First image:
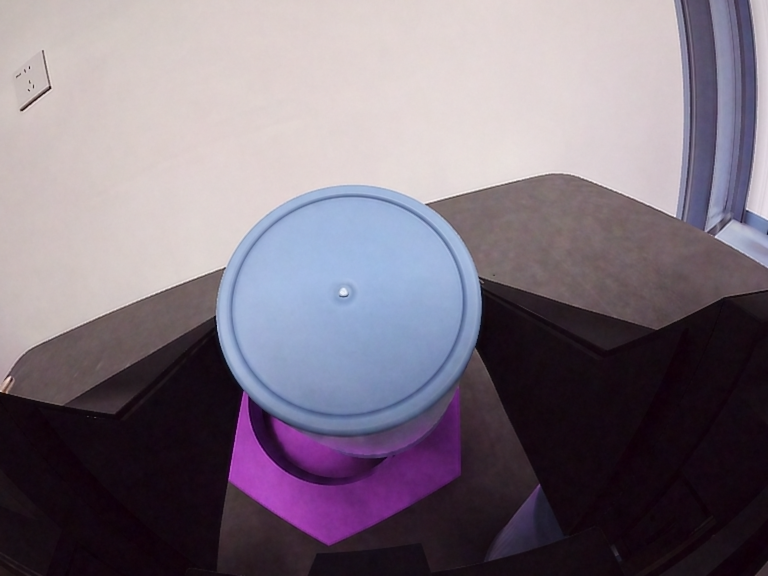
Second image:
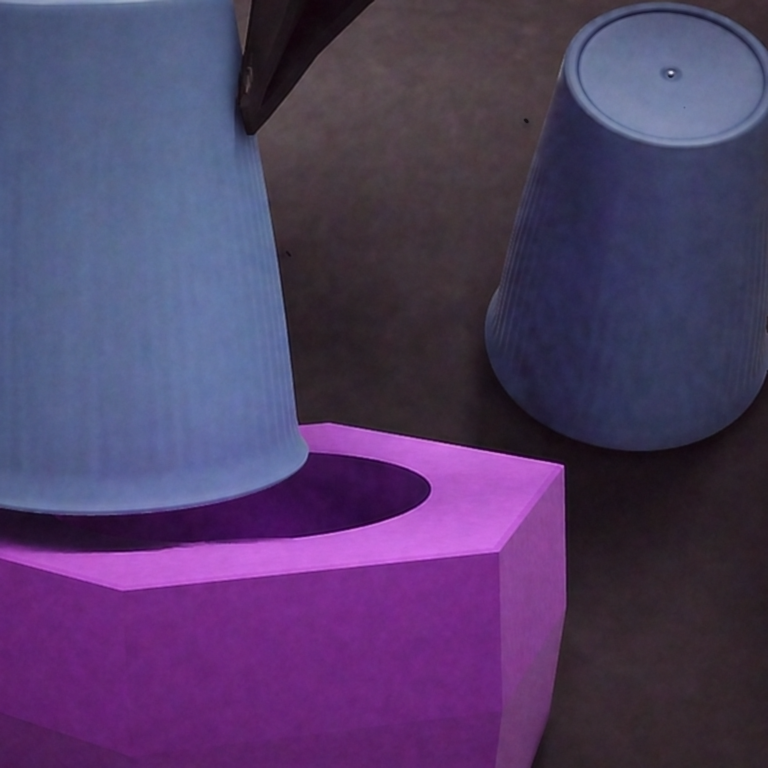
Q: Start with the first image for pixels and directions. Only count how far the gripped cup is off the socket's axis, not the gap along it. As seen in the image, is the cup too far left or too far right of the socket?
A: Too far right
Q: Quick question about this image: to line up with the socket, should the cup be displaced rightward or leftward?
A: It should be displaced leftward.
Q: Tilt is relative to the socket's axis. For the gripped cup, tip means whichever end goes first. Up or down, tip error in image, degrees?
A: Down 3°
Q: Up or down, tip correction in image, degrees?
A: Up 3°
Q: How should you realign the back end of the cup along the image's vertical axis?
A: Tilt it down
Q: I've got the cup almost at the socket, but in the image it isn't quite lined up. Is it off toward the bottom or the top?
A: top
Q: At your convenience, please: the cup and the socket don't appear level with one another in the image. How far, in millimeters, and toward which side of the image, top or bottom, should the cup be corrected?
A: Toward the bottom, 15 mm
